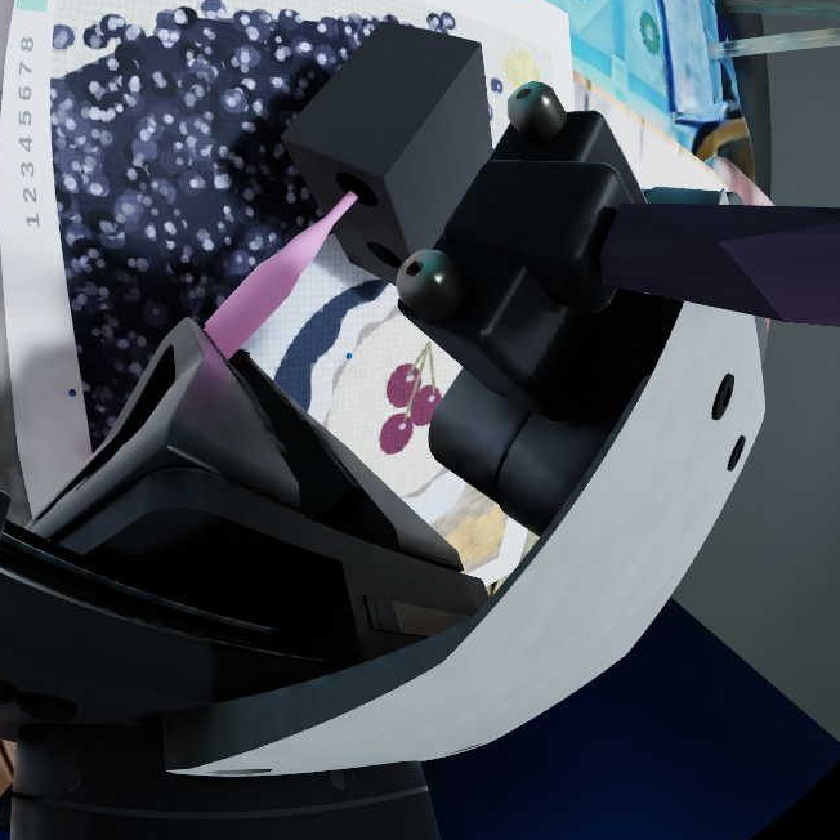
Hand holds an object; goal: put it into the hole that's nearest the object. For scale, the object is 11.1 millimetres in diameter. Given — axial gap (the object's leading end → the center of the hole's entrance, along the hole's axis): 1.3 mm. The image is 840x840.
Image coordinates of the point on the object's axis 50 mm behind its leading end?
(223, 334)
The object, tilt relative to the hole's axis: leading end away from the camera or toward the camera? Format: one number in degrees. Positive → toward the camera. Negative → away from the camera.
19
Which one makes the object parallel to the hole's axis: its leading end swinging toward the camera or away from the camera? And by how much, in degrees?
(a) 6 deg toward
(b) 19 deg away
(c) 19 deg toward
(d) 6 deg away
b
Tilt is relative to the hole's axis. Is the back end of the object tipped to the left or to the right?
left
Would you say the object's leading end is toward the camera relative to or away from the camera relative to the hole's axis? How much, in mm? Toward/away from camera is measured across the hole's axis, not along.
0 mm
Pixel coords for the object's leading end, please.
(354, 193)
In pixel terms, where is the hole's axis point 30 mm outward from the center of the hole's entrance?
(285, 284)
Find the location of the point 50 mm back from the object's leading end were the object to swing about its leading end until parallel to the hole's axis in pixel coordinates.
(231, 356)
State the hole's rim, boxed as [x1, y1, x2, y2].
[335, 172, 378, 206]
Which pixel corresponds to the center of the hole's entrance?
(356, 189)
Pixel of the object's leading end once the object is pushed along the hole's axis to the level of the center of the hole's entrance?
(357, 190)
